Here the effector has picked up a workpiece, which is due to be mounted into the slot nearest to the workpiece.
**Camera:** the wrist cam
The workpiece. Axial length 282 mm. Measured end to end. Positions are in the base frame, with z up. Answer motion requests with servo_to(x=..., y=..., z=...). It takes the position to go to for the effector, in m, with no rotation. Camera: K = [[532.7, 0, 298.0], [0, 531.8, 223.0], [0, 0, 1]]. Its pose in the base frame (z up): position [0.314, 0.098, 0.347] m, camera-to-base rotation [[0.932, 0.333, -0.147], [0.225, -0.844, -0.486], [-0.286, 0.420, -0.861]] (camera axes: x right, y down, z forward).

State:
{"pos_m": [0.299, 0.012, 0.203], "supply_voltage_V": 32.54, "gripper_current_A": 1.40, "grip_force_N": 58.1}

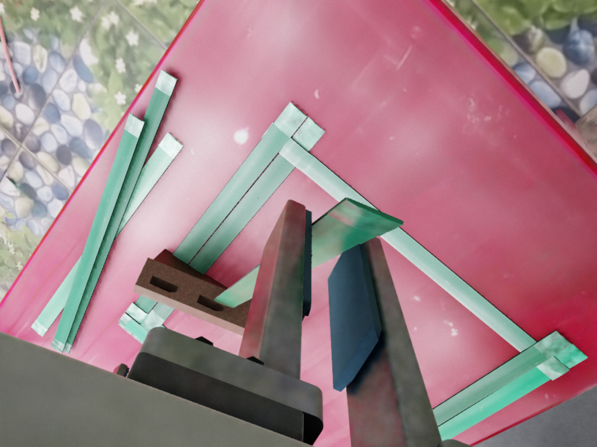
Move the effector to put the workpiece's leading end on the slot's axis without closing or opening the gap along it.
servo_to(x=0.292, y=0.012, z=0.207)

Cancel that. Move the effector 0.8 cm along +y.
servo_to(x=0.299, y=0.020, z=0.203)
